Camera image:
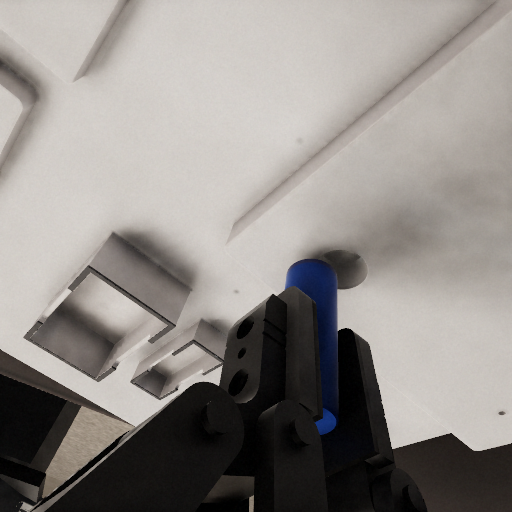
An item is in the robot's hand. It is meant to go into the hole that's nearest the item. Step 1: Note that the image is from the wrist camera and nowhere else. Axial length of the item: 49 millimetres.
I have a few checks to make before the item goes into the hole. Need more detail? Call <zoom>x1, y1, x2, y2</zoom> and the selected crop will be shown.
<zoom>250, 160, 440, 350</zoom>
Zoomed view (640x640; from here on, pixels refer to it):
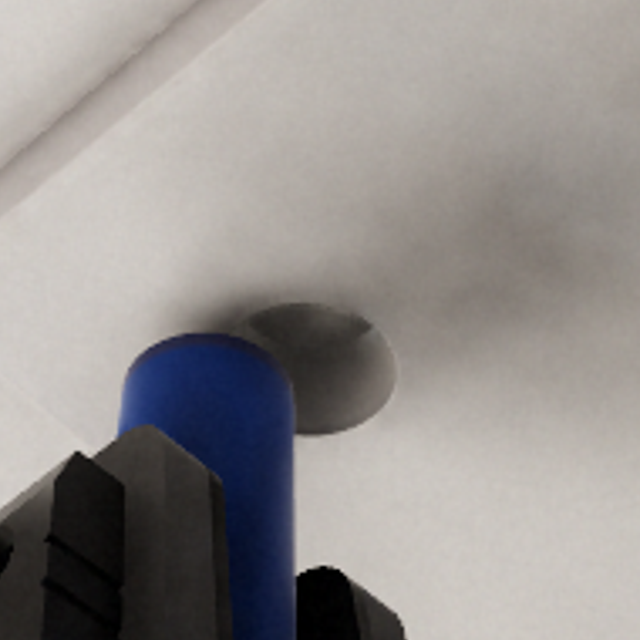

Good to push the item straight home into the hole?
No. Tilt the item's back end 2.6 degrees to the left, pivoting on its leading end. Shift the item 9.1 mm to the right. Then push it straight in.

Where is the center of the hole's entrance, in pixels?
(306, 372)

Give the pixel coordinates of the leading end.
(207, 393)

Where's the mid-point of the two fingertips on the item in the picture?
(188, 635)

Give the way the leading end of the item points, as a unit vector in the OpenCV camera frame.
[0.14, -0.65, 0.75]

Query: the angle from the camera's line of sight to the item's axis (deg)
43.3 degrees

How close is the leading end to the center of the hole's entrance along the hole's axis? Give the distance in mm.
4.1 mm

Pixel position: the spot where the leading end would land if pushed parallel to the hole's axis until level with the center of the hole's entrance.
(211, 364)

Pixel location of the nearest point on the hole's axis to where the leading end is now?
(304, 401)

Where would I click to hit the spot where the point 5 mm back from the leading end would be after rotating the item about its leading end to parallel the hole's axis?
(202, 429)
